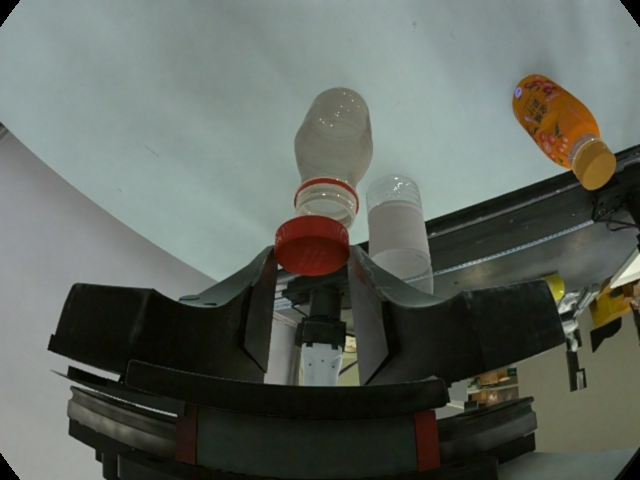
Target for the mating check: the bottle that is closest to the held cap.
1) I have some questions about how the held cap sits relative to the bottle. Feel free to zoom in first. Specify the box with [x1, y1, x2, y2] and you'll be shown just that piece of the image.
[250, 150, 410, 310]
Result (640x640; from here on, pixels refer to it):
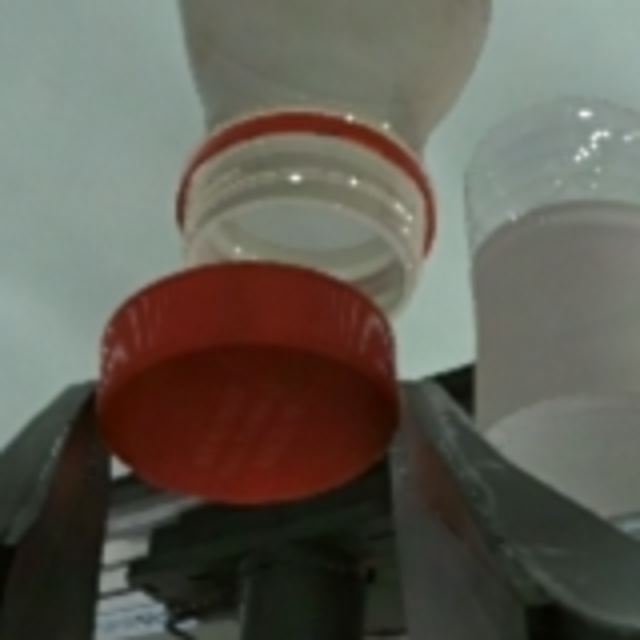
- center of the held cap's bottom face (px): (248, 358)
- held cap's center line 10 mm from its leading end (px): (248, 420)
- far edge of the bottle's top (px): (288, 348)
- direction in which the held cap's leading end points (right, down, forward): [-0.03, -0.81, 0.59]
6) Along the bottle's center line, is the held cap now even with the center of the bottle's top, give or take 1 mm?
no
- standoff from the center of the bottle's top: 17.5 mm
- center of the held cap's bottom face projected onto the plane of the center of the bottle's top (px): (261, 261)
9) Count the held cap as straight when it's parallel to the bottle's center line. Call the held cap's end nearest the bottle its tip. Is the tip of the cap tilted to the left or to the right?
The tip is tilted to the left.
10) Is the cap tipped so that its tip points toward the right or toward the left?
Its tip points toward the left.
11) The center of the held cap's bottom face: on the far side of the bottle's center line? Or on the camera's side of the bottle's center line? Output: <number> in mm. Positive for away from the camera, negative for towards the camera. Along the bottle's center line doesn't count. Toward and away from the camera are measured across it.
-3.1
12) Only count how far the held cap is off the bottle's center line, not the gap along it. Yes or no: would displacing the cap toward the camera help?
No
